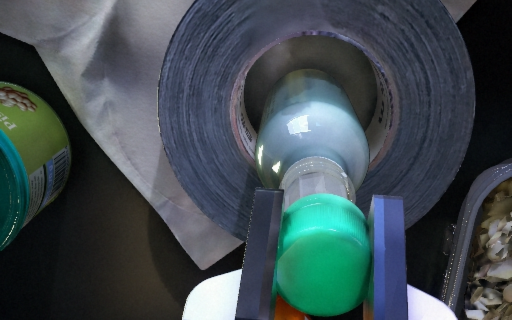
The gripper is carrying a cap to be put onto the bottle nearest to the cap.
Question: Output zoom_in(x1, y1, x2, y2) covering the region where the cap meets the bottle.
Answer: zoom_in(270, 130, 420, 280)
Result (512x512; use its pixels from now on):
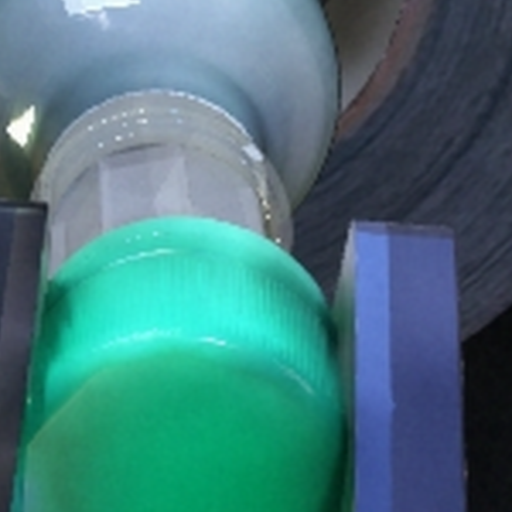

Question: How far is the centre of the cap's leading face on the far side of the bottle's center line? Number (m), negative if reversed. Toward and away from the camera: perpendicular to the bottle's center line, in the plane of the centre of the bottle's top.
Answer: -0.0020

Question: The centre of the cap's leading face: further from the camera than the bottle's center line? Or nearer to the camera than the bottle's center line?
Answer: nearer

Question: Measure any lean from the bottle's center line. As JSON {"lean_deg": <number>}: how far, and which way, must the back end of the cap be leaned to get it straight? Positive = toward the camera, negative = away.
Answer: {"lean_deg": 3}

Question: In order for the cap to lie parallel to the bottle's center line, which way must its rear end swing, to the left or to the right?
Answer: right

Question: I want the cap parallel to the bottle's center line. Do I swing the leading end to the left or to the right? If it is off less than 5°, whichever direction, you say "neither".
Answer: neither

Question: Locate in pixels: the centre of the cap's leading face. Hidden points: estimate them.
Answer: x=181, y=358

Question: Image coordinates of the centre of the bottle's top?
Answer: x=167, y=315

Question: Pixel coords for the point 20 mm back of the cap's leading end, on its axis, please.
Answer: x=180, y=490

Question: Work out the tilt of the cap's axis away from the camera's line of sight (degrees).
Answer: 28°

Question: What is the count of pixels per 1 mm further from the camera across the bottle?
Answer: 10.5

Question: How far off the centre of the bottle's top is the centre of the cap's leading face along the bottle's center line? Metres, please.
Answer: 0.0133 m

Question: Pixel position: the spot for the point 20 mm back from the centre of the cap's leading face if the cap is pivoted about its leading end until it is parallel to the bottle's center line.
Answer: x=196, y=477

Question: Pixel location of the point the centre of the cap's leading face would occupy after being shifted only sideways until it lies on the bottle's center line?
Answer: x=174, y=382

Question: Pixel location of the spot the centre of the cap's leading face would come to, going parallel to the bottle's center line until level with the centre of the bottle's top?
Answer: x=174, y=293
